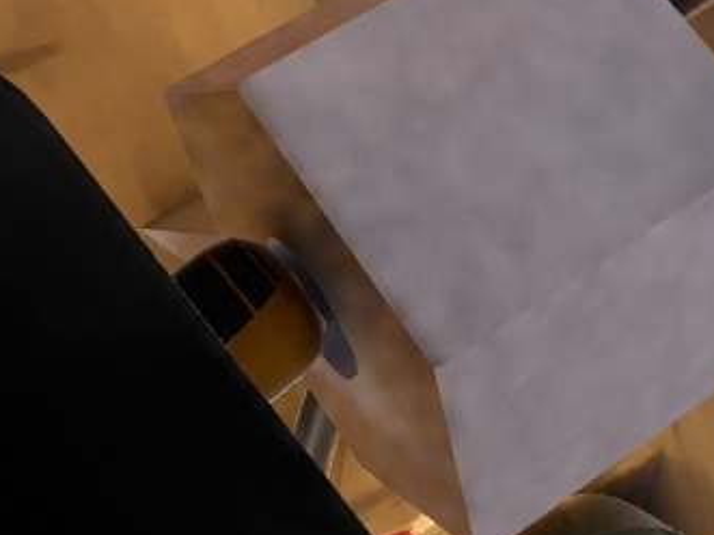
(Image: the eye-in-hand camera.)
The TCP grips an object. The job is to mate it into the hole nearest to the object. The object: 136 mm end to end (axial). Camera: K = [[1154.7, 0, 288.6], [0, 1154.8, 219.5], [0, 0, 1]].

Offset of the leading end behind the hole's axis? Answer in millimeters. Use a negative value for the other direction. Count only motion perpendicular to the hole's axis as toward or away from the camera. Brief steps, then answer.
Leading end at (297, 279), hole at (309, 309)
Gap along the axis ≈ 0.6 mm
Pushed straight in, it lands at (302, 276)
Its miss has a component of 11.0 px toward the viewer
Scale that way ≈ 2.2 px/mm
Offset = 11.0 / 2.2 = 5.0 mm
Final answer: -5.0
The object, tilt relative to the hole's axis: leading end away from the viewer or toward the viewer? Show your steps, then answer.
Leading end at (297, 279)
10 mm back along its center line: (216, 343)
If it were straight, that would be at (210, 332)
The difference has a component of 1.8 px away from the viewer
At about 1.39 px/mm, that's 1.8 / 1.39 = 1.3 mm
Its back end leans asin(1.3 / 10) = 7° that way, so its leading end points toward the viewer
Final answer: toward
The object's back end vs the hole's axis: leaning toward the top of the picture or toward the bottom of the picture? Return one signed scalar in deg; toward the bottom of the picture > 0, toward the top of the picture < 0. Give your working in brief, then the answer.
Leading end at (297, 279)
10 mm back along its center line: (216, 343)
If it were straight, that would be at (210, 332)
The difference has a component of 12.5 px toward the bottom of the picture
At about 10.44 px/mm, that's 12.5 / 10.44 = 1.2 mm
Its back end leans asin(1.2 / 10) = 7° that way, so its leading end points toward the top of the picture
Final answer: +7
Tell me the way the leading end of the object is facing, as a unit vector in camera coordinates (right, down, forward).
[0.78, -0.61, 0.11]
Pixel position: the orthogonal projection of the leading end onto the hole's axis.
(305, 312)
